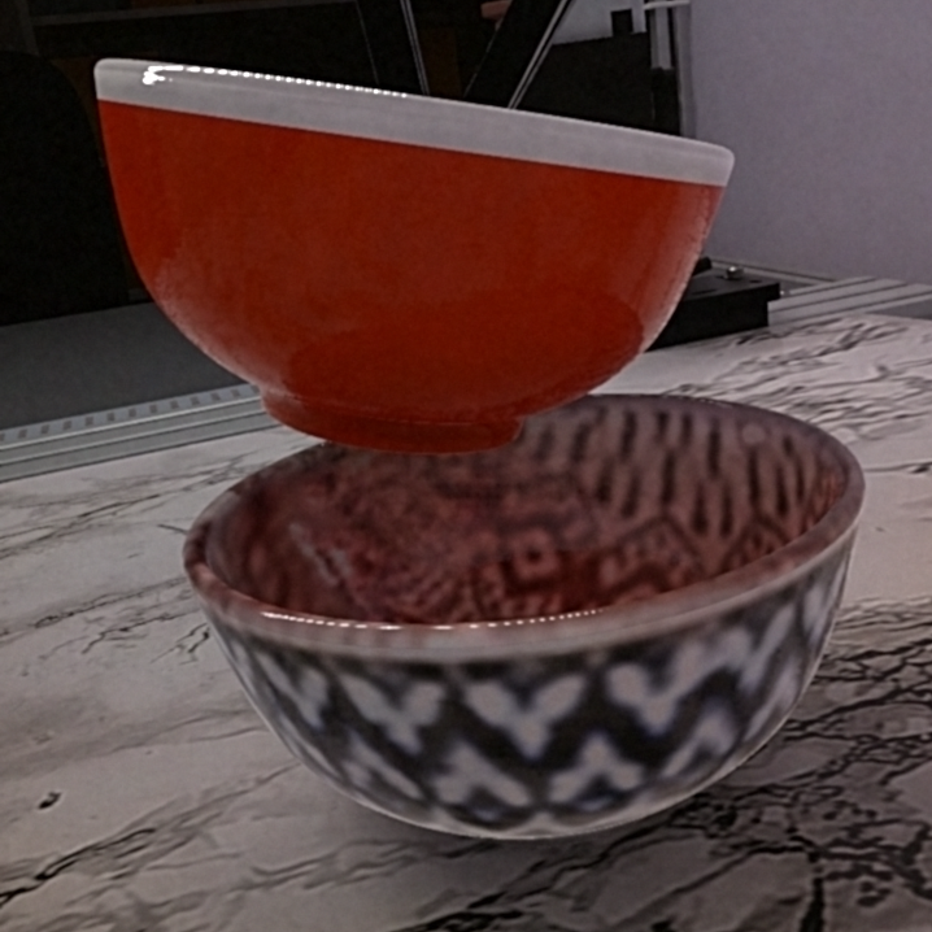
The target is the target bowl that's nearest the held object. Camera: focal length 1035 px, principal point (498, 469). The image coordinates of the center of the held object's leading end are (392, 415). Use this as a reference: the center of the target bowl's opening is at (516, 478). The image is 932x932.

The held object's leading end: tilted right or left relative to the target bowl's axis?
left
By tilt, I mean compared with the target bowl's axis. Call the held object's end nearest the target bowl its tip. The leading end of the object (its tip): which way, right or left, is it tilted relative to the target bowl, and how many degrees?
Left, 14.4°
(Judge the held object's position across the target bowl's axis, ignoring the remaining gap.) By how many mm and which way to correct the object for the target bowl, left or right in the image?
22.1 mm right
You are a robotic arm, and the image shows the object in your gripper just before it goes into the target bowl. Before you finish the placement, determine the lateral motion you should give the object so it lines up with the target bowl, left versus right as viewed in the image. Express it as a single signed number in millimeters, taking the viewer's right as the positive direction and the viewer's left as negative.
+22.1 mm
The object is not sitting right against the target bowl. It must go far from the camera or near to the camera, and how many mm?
Near to the camera, by 30.4 mm.
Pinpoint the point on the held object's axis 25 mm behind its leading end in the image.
(405, 295)
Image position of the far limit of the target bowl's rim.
(492, 404)
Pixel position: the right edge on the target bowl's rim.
(821, 436)
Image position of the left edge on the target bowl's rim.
(204, 521)
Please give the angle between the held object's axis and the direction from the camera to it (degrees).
75.1
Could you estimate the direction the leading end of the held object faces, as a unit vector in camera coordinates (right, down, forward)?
[-0.13, 0.95, 0.29]
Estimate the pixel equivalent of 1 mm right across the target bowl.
5.5
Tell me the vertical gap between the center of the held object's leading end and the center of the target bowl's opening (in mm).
7.2
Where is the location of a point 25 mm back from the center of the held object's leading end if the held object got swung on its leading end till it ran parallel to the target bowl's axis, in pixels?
(374, 295)
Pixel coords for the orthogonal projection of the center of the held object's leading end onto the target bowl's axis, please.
(512, 441)
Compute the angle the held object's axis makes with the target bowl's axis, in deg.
14.4
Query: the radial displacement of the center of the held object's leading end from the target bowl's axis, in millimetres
37.6
